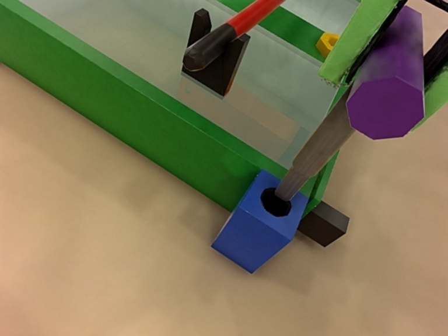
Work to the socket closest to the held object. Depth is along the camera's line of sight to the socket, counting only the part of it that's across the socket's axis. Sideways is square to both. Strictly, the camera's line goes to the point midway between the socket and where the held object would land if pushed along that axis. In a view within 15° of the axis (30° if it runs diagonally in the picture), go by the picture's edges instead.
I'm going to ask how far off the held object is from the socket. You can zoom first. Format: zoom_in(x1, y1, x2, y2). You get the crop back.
zoom_in(240, 140, 340, 240)
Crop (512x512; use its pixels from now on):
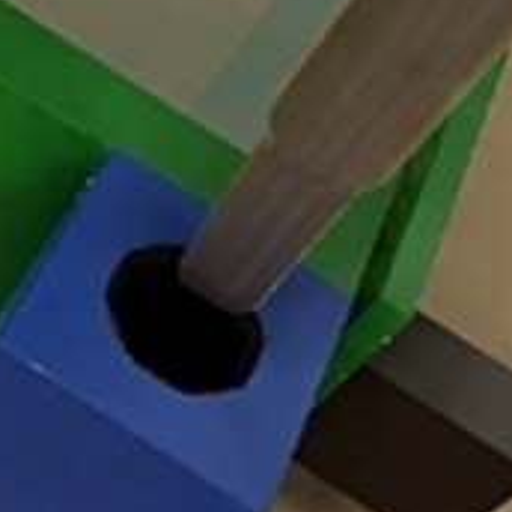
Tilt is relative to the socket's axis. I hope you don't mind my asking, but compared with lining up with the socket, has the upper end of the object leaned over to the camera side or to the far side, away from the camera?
Far side
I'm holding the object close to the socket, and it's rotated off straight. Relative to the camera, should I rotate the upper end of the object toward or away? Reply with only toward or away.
toward
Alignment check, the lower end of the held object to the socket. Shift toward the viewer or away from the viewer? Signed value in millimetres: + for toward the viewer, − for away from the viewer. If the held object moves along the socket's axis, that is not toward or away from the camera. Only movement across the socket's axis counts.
4.4
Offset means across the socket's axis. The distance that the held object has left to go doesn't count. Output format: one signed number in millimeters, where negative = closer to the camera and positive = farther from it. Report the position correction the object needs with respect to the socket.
-4.4
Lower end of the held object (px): (214, 278)
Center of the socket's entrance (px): (185, 317)
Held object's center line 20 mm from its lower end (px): (321, 148)
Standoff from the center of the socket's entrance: 1.8 mm
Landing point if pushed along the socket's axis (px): (206, 288)
